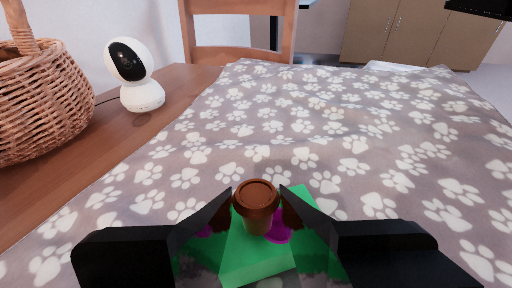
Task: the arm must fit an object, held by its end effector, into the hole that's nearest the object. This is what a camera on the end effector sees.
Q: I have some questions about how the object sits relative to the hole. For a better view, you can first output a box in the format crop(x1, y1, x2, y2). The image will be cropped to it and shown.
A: crop(190, 140, 330, 280)
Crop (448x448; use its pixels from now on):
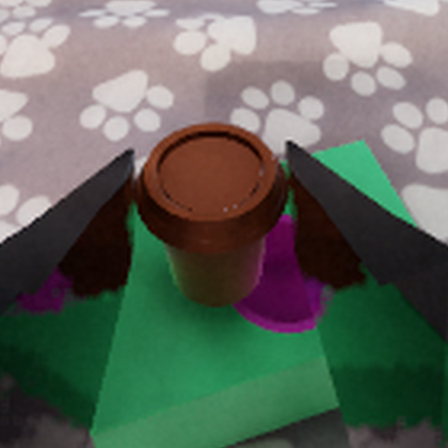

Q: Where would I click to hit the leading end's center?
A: (217, 269)

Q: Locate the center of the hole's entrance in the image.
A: (284, 269)

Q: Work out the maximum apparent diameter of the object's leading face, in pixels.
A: 89

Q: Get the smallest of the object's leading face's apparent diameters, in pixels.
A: 78

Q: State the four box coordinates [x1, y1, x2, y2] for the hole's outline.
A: [230, 221, 339, 323]

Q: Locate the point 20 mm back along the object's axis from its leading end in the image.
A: (212, 209)

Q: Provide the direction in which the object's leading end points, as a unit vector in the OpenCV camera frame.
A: [0.05, 0.84, 0.55]

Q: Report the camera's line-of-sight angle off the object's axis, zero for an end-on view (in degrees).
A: 36

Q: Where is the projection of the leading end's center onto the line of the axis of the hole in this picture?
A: (284, 263)

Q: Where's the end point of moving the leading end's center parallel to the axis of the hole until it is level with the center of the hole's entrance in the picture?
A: (217, 275)

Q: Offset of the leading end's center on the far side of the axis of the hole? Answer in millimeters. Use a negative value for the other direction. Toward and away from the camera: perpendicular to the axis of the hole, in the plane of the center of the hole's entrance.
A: -2

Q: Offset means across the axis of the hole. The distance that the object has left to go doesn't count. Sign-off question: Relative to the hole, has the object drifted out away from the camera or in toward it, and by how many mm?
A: In toward the camera, 2 mm

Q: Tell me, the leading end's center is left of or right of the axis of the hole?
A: Left

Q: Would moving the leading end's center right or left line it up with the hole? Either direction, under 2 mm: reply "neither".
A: Right

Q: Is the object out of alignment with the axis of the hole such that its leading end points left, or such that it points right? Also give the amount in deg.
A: 1° right

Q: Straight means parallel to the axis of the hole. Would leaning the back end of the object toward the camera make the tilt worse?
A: No

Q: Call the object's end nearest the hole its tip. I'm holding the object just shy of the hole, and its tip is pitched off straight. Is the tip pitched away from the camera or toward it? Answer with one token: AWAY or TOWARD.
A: TOWARD
